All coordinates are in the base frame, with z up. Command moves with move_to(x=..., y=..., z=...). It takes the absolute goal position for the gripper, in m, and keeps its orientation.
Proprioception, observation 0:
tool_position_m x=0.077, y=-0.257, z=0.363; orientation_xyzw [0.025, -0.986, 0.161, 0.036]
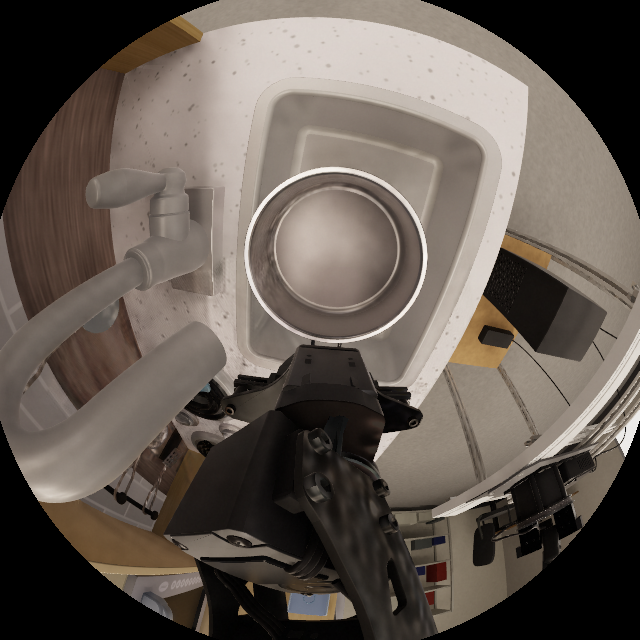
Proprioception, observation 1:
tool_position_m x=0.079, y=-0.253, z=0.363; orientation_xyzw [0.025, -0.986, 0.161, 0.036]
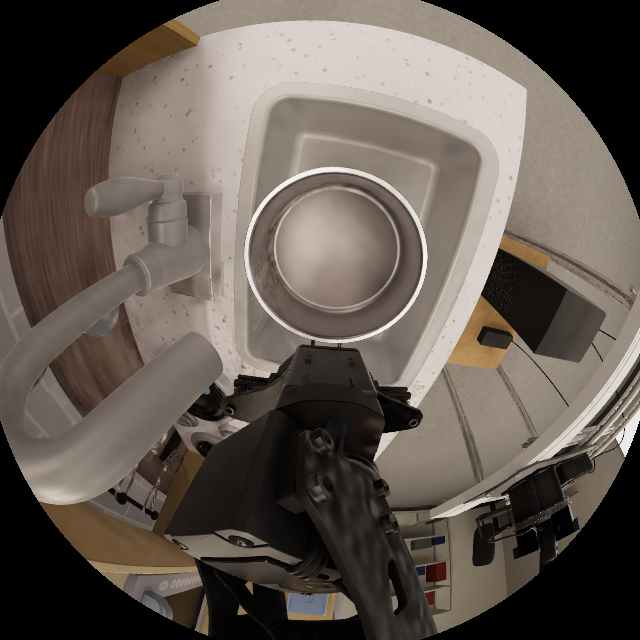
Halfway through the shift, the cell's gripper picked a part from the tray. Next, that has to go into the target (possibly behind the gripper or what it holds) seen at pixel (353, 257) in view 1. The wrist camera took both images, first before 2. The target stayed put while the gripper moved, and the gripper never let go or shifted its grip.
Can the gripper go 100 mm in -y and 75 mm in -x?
move_to(x=0.004, y=-0.353, z=0.363)
